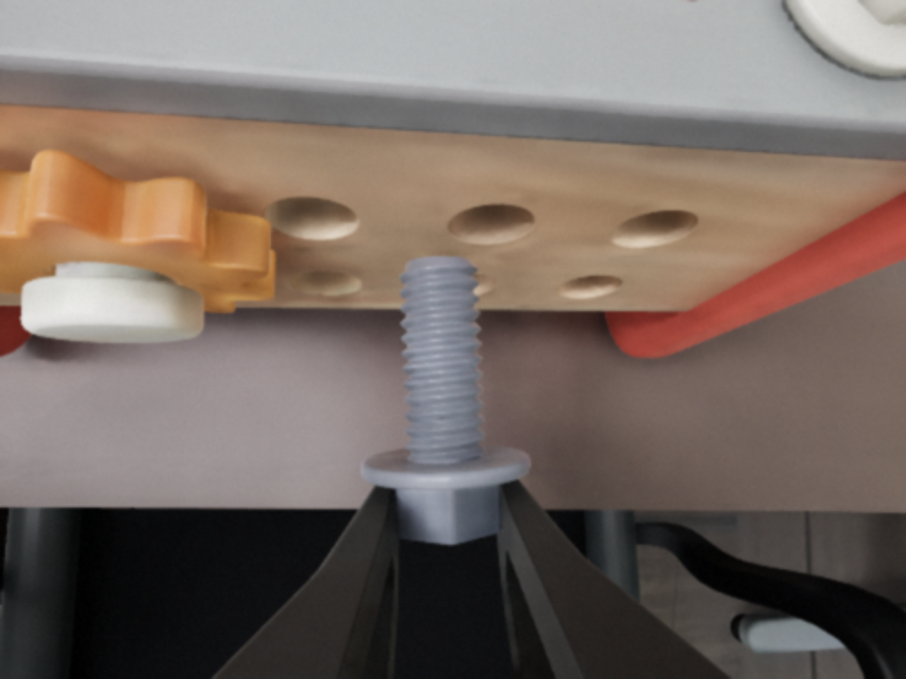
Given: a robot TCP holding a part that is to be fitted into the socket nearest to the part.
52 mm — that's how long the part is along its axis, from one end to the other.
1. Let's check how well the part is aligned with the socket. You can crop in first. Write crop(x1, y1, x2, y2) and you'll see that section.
crop(230, 100, 710, 580)
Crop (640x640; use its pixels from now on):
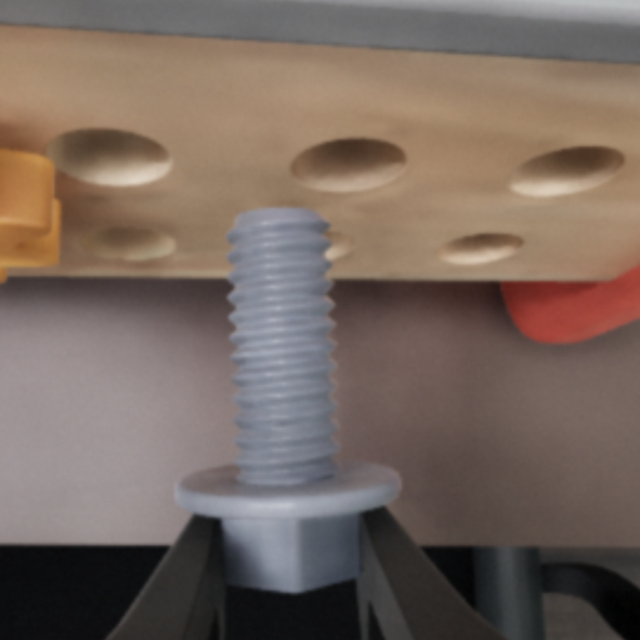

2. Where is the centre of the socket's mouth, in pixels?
[348, 166]

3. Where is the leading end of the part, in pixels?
[281, 216]

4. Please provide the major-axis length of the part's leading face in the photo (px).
96 px

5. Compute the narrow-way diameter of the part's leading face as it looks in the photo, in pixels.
19 px

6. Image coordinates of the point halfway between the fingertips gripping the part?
[289, 529]

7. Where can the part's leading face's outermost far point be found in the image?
[284, 224]

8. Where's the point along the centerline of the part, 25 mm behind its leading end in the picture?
[287, 383]

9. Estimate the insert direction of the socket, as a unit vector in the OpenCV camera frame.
[-0.04, -0.97, 0.26]

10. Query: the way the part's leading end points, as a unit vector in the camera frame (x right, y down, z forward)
[-0.04, -1.00, 0.05]

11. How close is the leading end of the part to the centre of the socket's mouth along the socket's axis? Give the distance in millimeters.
6.9 mm

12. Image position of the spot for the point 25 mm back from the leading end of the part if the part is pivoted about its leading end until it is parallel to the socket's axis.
[287, 380]

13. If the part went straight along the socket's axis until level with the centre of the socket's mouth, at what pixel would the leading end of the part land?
[279, 174]

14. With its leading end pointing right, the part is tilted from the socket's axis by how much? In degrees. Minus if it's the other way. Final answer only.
1

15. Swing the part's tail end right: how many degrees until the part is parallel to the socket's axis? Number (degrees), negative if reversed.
1

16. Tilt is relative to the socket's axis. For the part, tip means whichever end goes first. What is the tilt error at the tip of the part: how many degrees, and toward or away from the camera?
12° toward the camera

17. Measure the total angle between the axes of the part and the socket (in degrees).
12°

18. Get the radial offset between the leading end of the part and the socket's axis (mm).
10.5 mm
